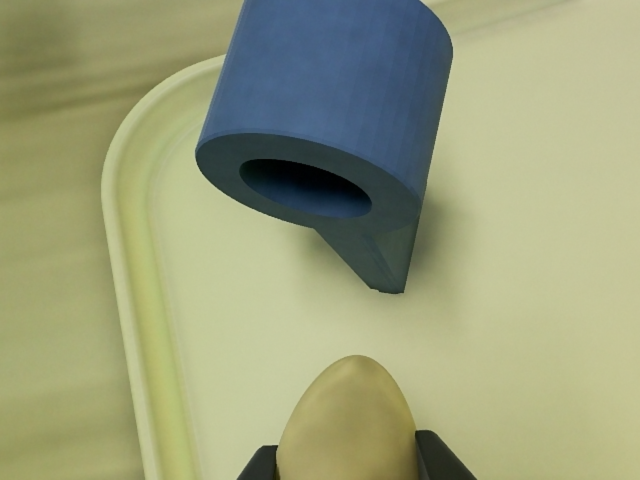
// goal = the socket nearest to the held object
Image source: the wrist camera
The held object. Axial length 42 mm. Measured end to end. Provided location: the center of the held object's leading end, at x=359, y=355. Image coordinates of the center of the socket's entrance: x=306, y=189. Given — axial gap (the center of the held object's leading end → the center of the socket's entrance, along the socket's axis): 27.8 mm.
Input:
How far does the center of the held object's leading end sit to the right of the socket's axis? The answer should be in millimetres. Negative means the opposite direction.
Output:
15.4
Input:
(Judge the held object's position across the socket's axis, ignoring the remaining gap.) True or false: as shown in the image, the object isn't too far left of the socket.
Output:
True
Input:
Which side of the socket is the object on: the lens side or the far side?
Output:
the lens side
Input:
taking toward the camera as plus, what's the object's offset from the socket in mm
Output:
+6.7 mm
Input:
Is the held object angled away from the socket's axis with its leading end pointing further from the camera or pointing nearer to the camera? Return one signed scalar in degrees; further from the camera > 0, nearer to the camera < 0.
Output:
5
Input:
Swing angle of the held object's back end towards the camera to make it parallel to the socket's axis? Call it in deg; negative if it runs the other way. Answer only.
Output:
-5
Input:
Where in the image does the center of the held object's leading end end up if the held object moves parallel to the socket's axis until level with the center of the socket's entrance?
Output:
x=395, y=196
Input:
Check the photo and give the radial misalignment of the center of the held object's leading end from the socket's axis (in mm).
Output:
16.8 mm
